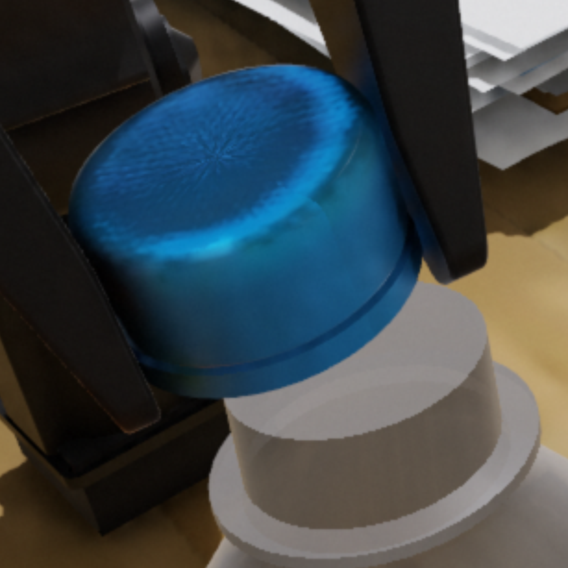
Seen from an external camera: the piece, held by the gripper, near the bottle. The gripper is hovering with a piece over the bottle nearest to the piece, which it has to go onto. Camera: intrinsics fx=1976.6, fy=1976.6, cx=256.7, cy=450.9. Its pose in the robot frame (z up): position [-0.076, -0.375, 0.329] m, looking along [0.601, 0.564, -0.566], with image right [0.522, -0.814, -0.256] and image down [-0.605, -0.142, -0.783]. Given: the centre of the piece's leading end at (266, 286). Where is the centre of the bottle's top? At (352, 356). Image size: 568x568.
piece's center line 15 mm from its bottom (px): (217, 167)
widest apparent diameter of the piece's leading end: 322 px
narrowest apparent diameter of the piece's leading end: 189 px
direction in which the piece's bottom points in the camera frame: [0.31, 0.69, 0.65]
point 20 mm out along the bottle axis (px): (302, 176)
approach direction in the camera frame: [0.26, 0.78, 0.57]
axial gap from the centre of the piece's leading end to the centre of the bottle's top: 4 mm
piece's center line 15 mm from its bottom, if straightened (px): (226, 155)
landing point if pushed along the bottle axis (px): (277, 320)
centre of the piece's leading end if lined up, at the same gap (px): (342, 320)
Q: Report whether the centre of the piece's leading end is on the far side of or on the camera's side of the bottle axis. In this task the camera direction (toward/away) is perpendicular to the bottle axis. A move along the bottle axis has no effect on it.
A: far side
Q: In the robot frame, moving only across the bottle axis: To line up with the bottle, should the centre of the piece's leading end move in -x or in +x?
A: -x
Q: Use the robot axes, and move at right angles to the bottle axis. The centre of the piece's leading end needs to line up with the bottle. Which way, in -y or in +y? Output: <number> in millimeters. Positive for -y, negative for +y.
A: 11
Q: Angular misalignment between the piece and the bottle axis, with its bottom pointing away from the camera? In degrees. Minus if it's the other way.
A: 6
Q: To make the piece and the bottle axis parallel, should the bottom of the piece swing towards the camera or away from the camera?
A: towards
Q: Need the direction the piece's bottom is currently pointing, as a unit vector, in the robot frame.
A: [0.13, 0.01, -0.99]
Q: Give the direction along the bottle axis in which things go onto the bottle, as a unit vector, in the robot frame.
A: [0.00, 0.00, -1.00]
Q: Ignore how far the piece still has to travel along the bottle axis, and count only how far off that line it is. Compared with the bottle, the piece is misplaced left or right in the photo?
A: Left
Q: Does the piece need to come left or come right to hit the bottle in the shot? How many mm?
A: Right, 6 mm
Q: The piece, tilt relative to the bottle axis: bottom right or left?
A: right
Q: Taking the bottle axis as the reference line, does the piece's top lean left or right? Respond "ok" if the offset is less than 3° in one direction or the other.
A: left
